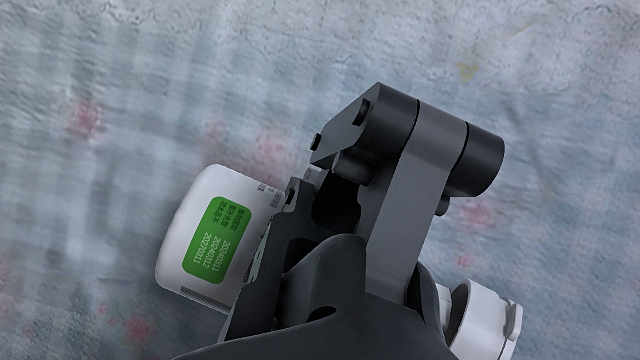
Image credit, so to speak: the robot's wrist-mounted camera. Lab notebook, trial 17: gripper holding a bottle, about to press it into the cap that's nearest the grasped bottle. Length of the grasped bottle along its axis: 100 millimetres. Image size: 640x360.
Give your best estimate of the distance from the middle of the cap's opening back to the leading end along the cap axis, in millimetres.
3.4 mm
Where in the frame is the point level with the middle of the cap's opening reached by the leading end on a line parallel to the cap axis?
(438, 330)
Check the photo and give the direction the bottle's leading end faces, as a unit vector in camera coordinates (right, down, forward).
[0.91, 0.40, 0.04]
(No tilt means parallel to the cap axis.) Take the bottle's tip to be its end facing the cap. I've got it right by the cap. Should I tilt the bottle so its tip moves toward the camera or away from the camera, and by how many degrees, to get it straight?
Tip toward the camera, 8°
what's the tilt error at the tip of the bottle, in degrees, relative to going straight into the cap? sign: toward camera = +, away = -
-8°
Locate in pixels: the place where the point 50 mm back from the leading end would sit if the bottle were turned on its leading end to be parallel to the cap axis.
(312, 264)
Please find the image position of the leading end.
(429, 326)
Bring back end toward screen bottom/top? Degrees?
Toward screen top, 4°
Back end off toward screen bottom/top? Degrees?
Toward screen bottom, 4°
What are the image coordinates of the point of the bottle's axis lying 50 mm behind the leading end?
(308, 274)
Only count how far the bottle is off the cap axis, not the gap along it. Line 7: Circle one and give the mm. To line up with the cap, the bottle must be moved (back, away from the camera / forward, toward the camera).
Forward, toward the camera, 6.5 mm
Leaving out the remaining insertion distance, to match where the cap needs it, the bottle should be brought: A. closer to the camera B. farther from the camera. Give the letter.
A
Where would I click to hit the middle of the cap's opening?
(445, 325)
